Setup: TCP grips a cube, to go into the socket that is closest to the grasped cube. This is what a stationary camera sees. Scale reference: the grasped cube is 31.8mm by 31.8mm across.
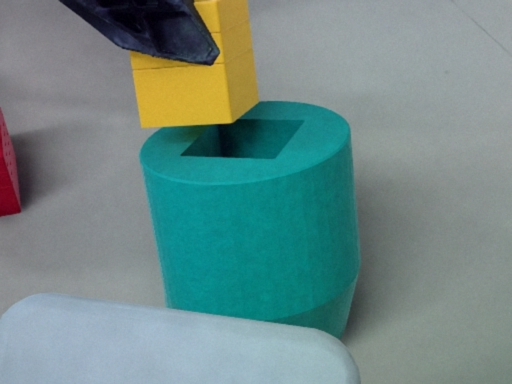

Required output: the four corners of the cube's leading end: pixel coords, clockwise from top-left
(140, 128), (175, 106), (259, 101), (232, 123)
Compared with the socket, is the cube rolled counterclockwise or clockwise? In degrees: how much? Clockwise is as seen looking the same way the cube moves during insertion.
5° counterclockwise
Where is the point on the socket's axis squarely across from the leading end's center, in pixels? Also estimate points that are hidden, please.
(241, 114)
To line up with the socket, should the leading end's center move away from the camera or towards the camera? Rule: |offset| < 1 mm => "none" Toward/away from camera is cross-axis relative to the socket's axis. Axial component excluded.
towards
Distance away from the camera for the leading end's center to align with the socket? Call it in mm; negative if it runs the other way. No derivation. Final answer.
-5
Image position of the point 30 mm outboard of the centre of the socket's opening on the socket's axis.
(232, 51)
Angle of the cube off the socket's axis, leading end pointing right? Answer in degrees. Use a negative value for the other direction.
-1
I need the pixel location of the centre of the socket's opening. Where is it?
(244, 137)
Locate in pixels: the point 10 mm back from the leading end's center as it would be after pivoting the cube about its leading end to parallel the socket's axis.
(197, 86)
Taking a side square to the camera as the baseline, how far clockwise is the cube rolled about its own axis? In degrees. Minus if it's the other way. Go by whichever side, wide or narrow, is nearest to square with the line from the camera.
21
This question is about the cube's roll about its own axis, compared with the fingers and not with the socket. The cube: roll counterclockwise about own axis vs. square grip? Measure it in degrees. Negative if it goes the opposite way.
-1
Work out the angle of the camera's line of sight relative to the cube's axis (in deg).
79
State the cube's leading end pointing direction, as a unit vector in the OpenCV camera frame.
[0.12, 0.95, 0.28]
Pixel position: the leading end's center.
(202, 114)
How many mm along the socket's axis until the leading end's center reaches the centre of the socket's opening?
8 mm
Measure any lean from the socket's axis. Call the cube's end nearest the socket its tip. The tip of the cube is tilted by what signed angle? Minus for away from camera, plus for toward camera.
+8°
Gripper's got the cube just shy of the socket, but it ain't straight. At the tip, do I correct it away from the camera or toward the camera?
Away
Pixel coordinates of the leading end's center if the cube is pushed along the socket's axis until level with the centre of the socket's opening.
(205, 137)
